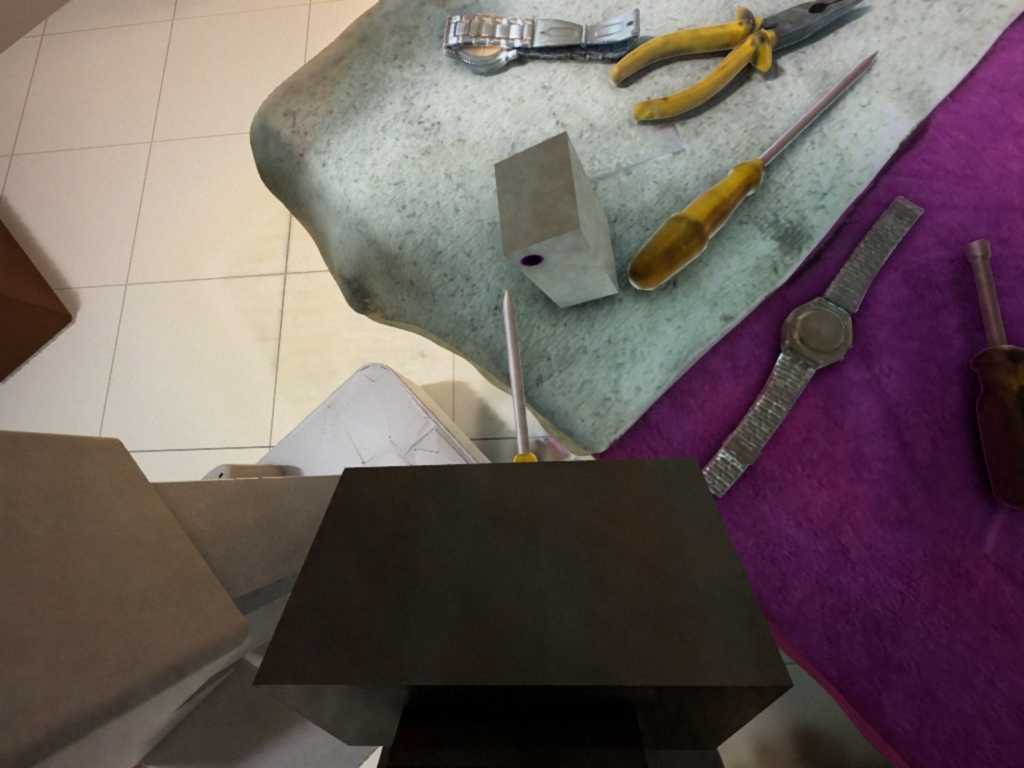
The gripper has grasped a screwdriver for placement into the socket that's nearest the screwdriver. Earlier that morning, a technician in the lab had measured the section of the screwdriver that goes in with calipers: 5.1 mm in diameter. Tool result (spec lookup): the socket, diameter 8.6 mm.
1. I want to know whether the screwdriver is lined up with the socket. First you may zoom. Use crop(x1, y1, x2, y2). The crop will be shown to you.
crop(460, 240, 580, 360)
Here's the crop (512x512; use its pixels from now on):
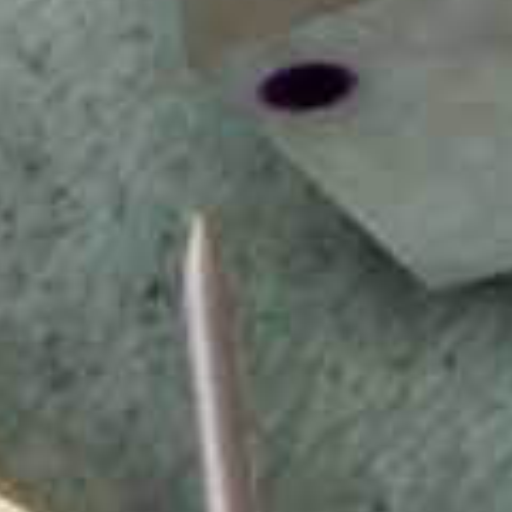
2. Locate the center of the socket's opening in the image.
(307, 87)
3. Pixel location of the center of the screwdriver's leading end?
(200, 214)
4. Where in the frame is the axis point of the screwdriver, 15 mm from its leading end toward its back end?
(215, 359)
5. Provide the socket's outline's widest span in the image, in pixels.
84
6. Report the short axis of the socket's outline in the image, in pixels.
42
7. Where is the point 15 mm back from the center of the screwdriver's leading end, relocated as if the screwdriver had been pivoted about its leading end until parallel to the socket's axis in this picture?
(214, 354)
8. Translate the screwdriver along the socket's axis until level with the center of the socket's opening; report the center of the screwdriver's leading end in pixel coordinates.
(188, 95)
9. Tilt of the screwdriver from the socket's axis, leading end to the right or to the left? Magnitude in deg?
0°
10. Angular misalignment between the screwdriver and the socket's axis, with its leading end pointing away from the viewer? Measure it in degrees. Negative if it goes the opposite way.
-7
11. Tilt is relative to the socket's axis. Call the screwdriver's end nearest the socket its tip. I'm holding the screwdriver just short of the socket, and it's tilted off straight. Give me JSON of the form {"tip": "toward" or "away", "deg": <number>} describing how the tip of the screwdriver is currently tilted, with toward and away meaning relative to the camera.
{"tip": "toward", "deg": 7}
